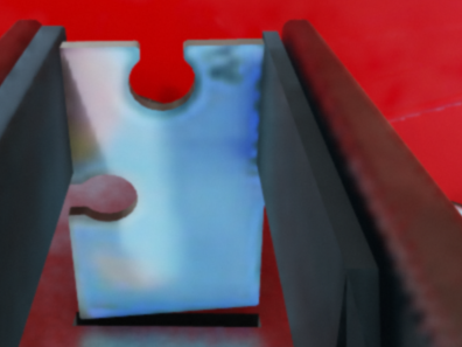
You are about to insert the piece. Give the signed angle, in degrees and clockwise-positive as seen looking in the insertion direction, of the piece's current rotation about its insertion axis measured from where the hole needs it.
-3°
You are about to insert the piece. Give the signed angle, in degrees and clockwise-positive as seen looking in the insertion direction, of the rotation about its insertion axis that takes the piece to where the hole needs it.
+3°
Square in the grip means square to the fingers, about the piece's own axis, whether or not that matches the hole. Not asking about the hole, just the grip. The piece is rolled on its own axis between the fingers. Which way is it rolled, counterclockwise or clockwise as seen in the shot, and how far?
Counterclockwise, 3°
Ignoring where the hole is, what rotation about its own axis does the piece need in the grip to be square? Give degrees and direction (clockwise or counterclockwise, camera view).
3° clockwise
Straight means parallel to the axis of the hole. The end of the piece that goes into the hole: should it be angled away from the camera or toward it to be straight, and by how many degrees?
Toward the camera, 15°
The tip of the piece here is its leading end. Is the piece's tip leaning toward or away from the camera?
It's leaning away from the camera.
